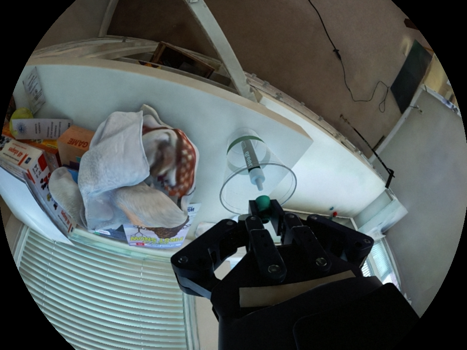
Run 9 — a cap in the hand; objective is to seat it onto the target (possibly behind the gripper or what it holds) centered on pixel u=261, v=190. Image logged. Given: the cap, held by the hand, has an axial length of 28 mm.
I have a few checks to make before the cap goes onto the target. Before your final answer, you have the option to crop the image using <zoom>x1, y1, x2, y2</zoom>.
<zoom>220, 160, 320, 260</zoom>
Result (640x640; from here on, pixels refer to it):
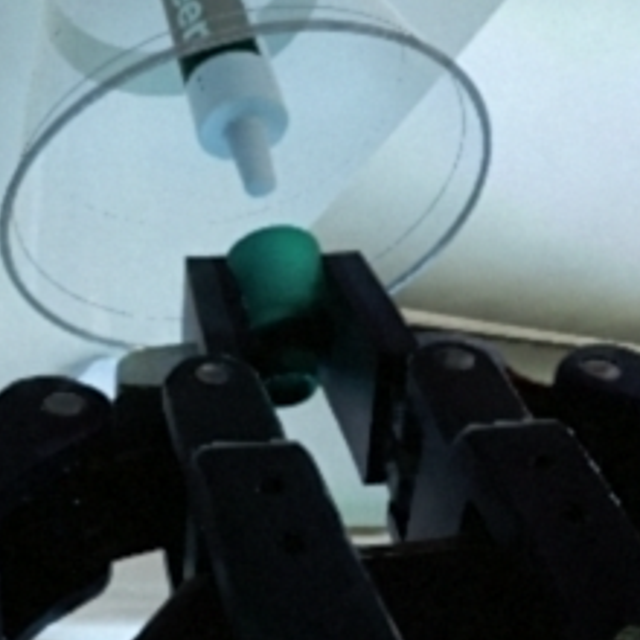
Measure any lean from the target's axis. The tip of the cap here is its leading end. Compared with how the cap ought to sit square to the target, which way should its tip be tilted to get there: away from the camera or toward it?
Toward it
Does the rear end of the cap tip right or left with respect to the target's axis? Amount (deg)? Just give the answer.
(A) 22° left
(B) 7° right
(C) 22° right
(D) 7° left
D
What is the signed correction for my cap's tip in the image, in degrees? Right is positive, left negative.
-7°
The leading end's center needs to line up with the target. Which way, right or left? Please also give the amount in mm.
2.1 mm right
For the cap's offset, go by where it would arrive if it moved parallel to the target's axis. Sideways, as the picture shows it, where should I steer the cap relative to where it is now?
Further right
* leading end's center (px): (270, 258)
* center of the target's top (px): (263, 193)
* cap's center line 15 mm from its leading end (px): (279, 327)
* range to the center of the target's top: 18.4 cm
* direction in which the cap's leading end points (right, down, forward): [0.03, -0.62, 0.78]
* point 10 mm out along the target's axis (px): (277, 237)
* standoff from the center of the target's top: 13.1 mm
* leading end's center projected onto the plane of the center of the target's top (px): (253, 200)
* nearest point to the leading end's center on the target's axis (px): (281, 251)
